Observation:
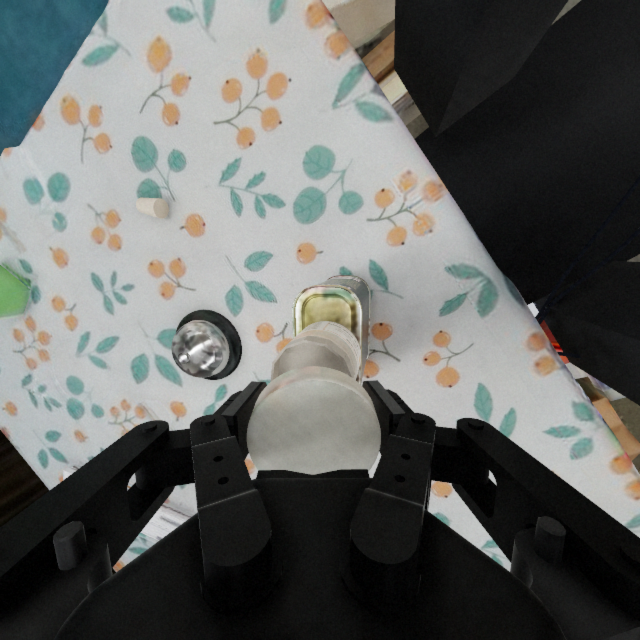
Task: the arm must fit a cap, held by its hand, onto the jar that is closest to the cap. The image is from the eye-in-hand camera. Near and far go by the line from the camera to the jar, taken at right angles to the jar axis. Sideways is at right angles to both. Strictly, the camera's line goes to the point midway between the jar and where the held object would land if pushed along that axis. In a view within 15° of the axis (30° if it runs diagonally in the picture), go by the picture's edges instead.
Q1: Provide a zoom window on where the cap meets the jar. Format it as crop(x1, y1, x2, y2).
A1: crop(210, 300, 440, 530)
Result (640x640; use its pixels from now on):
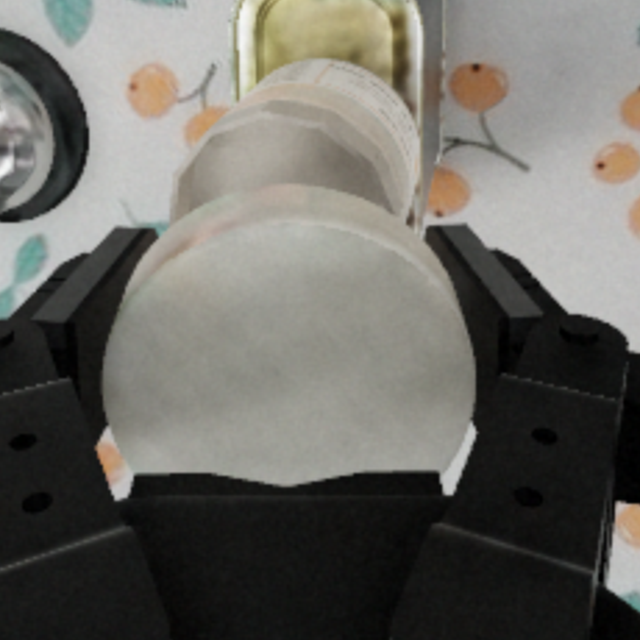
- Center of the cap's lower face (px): (290, 343)
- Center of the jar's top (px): (278, 226)
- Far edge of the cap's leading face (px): (222, 475)
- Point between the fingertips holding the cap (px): (291, 277)
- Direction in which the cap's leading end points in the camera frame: [-0.01, -0.25, 0.97]
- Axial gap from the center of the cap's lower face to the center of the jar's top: 36.8 mm
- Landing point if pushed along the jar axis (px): (334, 242)
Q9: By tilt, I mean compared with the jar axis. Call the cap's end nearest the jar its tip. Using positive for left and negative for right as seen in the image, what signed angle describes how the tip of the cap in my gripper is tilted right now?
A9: 13°
